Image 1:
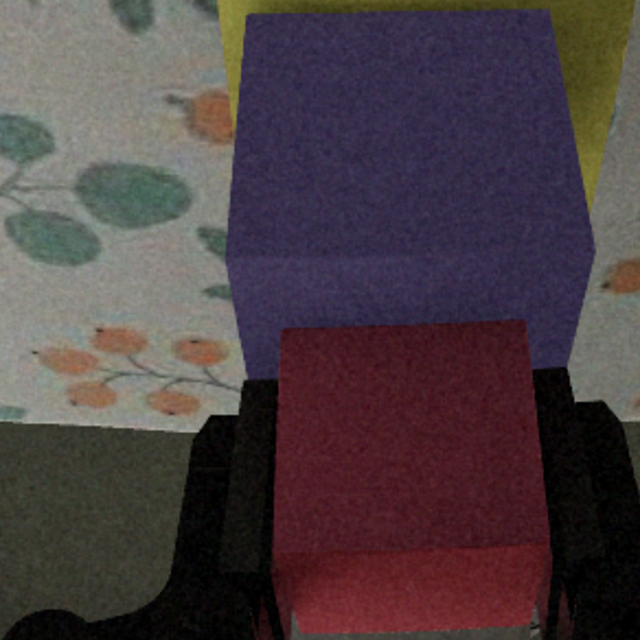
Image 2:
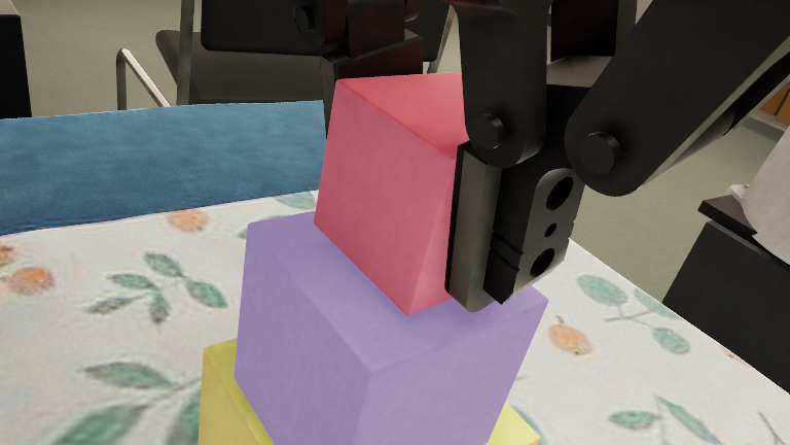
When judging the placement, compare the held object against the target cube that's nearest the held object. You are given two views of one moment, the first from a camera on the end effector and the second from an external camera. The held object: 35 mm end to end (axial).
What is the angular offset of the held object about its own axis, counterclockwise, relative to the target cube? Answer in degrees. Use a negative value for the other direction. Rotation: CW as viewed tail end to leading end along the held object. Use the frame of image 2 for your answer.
2
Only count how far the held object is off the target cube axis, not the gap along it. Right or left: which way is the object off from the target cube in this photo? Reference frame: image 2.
It's off to the right.
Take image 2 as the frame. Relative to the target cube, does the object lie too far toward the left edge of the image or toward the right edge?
It lies too far toward the right edge.
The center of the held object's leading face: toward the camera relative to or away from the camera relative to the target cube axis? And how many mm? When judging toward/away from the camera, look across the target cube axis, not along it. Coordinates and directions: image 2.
Away, 2.8 mm
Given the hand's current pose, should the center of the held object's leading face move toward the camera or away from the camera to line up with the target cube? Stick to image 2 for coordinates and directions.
Toward
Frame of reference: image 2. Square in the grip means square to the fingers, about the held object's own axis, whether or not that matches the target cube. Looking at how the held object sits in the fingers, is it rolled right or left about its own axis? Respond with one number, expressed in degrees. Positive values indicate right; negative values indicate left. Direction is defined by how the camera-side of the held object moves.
0
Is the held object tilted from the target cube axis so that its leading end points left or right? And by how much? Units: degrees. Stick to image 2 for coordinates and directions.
0°
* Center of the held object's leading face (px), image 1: (405, 383)
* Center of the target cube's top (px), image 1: (408, 354)
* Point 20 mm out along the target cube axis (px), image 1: (414, 473)
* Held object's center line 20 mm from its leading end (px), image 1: (410, 502)
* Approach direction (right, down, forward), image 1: [-0.03, -0.68, 0.74]
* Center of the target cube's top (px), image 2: (398, 260)
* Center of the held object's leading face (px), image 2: (416, 248)
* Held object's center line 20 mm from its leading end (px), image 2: (437, 171)
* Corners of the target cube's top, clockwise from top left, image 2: (245, 222), (415, 190), (551, 299), (369, 372)
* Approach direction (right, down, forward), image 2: [-0.20, 0.84, 0.51]
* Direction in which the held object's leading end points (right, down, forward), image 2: [-0.20, 0.83, 0.52]
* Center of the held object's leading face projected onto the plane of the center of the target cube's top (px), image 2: (414, 257)
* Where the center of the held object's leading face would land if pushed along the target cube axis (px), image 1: (405, 369)
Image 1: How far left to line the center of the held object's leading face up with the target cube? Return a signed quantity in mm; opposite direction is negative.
-0.7
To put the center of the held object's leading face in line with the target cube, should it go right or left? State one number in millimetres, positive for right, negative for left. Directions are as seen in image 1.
0.7
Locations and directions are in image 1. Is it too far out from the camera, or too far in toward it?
Too far out from the camera, 4.4 mm.
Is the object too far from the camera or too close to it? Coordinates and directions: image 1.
Too far from the camera, by 4.4 mm.
